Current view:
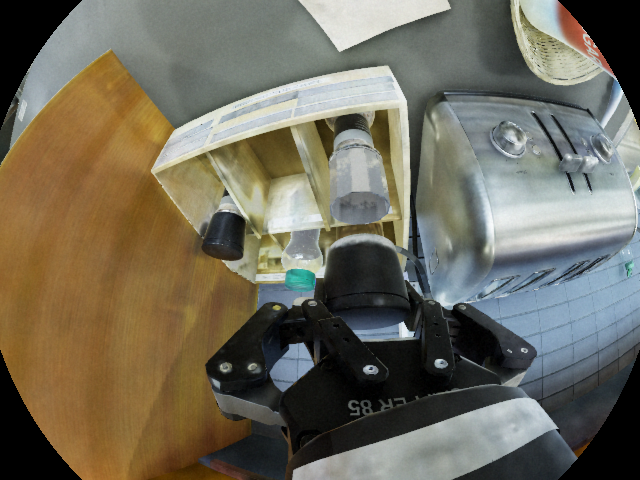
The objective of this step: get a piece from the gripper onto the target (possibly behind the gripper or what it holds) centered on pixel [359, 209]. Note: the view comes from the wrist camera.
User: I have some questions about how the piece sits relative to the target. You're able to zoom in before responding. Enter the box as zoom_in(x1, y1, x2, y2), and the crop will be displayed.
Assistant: zoom_in(280, 160, 520, 400)
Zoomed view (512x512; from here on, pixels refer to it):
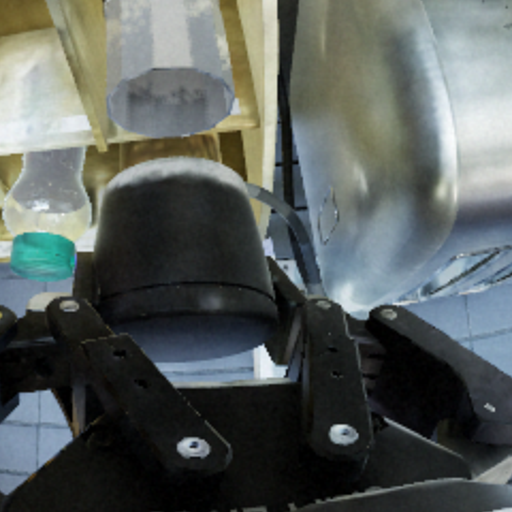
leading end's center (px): (174, 197)
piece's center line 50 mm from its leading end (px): (179, 339)
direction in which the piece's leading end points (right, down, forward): [0.05, -0.83, 0.56]
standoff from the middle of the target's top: 36 mm
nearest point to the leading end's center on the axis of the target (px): (176, 195)
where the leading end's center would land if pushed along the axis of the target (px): (169, 109)

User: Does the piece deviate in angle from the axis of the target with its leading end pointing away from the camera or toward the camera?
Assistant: away
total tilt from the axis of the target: 8.2°
